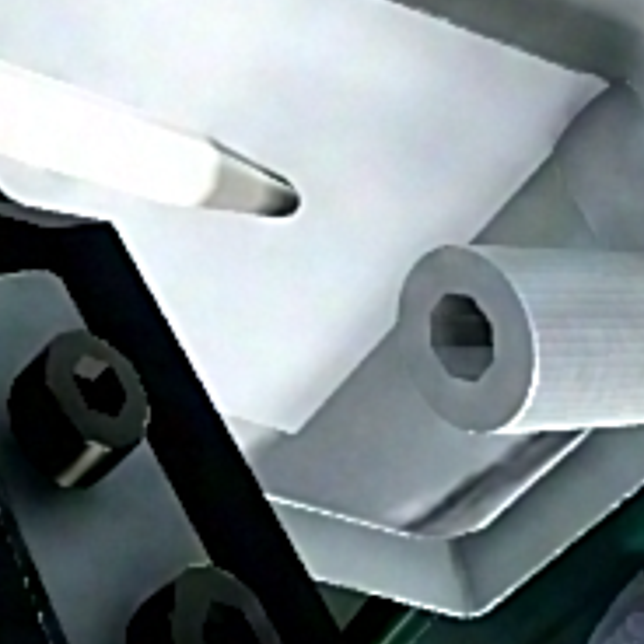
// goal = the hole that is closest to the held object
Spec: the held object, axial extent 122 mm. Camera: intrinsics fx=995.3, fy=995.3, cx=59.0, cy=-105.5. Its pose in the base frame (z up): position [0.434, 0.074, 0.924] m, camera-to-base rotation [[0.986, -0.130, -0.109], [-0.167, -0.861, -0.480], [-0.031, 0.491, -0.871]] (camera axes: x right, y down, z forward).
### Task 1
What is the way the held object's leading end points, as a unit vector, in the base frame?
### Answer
[0.71, -0.67, -0.23]
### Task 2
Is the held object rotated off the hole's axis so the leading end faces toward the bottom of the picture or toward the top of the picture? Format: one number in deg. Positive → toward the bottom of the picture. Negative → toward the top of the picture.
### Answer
+10
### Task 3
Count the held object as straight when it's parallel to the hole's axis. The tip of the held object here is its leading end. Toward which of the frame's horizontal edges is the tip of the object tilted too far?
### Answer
Toward the bottom edge
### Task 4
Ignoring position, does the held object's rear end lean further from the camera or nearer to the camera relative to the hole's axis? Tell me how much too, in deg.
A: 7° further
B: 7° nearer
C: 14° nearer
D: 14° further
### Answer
B
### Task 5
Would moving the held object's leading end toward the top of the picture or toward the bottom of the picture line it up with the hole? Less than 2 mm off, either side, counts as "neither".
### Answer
down
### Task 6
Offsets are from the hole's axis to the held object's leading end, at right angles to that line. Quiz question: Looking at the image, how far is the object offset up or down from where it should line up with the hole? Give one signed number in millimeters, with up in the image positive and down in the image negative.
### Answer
+13 mm
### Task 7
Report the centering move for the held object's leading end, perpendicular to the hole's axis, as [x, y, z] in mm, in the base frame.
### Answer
[-3.6, -10.7, 8.0]
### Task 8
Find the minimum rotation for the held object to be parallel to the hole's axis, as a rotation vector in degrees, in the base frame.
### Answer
[5, 2, 11]
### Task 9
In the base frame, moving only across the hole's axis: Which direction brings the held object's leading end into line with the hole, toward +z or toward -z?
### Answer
+z
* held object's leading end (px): (290, 202)
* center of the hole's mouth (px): (460, 336)
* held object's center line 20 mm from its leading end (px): (141, 153)
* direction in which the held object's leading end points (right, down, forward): [0.81, 0.37, 0.45]
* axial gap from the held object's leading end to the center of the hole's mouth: 27 mm
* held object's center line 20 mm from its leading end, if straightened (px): (125, 192)
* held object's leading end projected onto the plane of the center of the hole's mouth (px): (473, 213)
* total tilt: 12°
